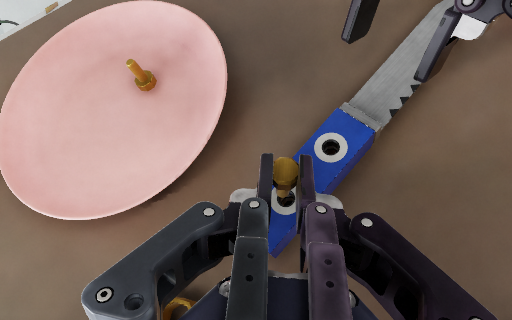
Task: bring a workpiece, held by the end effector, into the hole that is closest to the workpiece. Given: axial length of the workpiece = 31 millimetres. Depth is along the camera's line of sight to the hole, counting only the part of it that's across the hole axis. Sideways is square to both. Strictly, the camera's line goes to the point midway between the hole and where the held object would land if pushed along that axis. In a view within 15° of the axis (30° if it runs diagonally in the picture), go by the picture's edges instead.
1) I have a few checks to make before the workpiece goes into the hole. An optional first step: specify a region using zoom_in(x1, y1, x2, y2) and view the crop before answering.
zoom_in(230, 130, 330, 230)
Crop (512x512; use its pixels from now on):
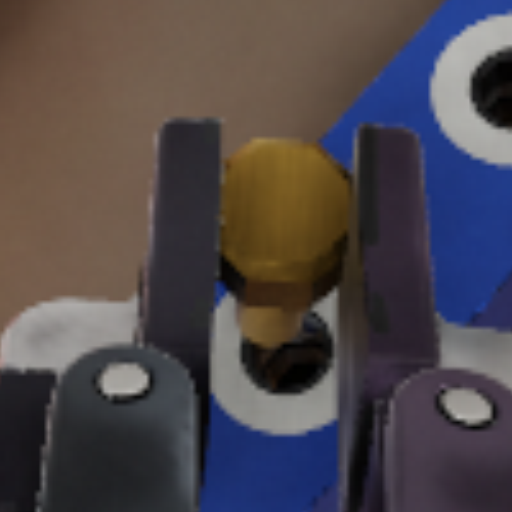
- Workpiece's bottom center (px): (268, 320)
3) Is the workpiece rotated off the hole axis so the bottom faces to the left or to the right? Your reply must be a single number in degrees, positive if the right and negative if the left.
-13
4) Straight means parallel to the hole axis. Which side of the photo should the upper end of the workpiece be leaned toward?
The left.
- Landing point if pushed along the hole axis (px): (283, 350)
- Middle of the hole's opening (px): (286, 349)
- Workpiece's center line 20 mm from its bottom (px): (277, 247)
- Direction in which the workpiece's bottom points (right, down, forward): [0.02, 0.47, 0.88]
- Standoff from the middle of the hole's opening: 12.4 mm
